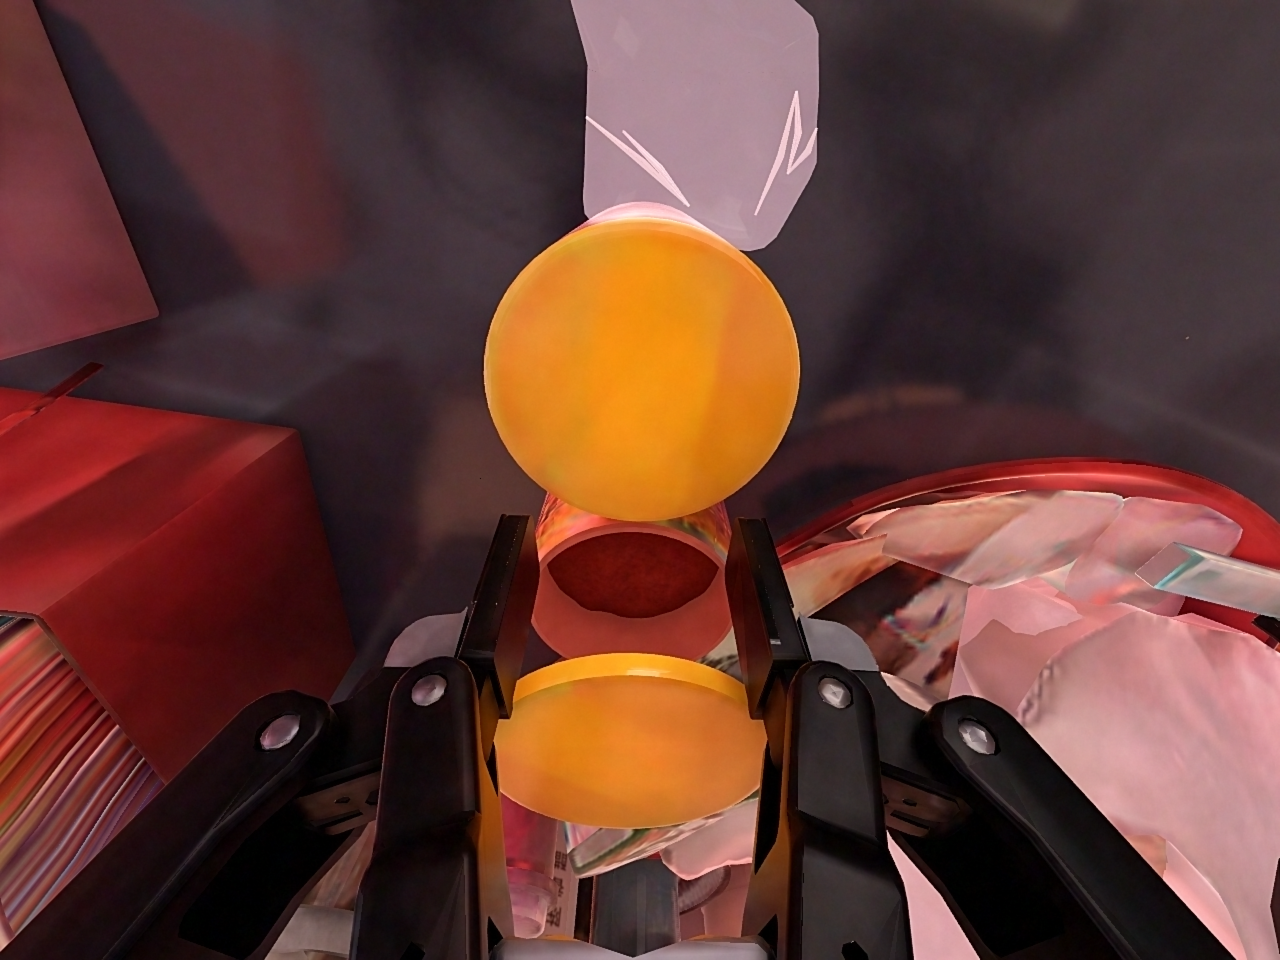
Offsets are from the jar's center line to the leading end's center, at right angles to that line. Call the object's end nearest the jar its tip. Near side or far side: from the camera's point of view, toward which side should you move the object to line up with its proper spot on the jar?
Near side
